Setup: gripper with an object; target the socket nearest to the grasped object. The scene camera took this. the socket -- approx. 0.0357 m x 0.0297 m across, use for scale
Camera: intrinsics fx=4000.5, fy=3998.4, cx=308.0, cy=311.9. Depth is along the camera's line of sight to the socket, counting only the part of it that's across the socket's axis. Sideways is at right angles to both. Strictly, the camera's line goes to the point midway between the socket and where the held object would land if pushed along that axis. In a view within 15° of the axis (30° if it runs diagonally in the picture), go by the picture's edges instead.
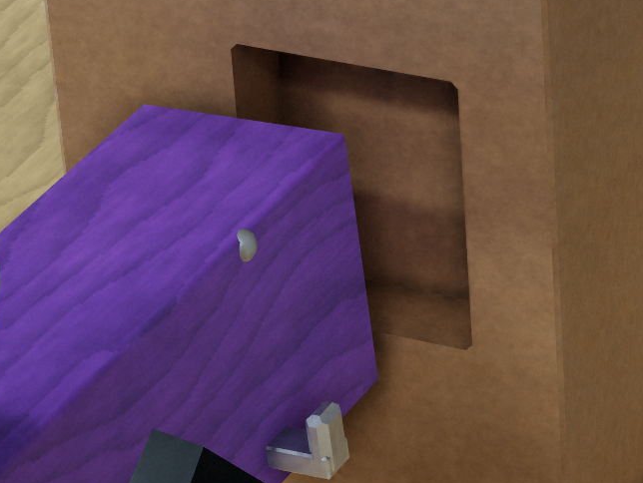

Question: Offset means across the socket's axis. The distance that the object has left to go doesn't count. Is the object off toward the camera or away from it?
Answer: away

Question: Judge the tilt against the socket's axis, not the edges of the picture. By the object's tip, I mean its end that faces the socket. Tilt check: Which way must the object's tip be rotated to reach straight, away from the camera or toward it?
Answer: The tip must be rotated 2° away from the camera.

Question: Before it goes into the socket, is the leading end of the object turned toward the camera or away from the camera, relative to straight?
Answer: toward

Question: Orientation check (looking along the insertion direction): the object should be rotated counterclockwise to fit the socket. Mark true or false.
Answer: False
